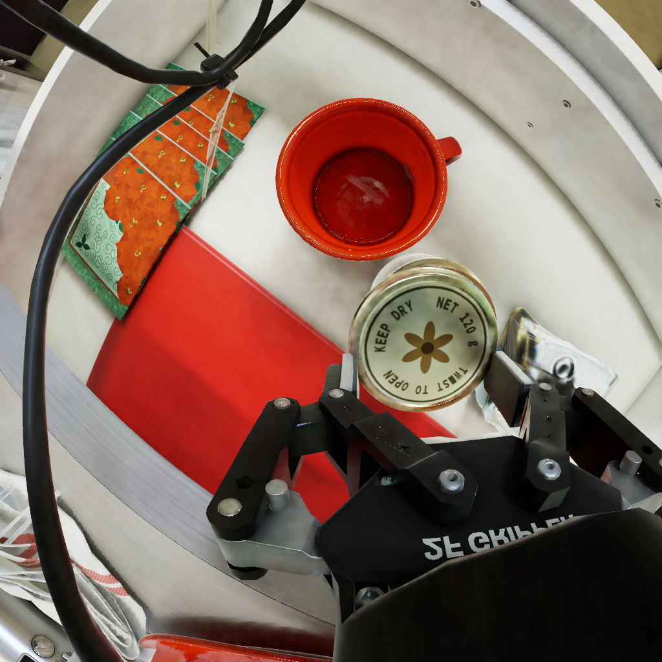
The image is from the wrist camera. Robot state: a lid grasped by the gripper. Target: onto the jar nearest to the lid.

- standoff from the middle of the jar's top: 0.0166 m
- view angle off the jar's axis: 19°
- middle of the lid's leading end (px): (424, 341)
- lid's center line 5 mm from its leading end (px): (426, 345)
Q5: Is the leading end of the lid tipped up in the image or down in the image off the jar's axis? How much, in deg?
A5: up, 5°
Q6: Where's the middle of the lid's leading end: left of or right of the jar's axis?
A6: left
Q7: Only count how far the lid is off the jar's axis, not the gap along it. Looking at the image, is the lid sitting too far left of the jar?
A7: Yes
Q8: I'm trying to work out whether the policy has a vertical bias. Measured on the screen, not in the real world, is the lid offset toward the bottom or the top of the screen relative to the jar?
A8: Bottom
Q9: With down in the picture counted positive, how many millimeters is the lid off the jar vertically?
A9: 1.7 mm
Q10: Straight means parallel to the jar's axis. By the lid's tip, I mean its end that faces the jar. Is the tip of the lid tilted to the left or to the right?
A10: The tip is tilted to the left.
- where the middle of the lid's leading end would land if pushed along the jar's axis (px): (419, 332)
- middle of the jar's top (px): (439, 329)
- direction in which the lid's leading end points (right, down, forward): [0.06, -0.35, 0.94]
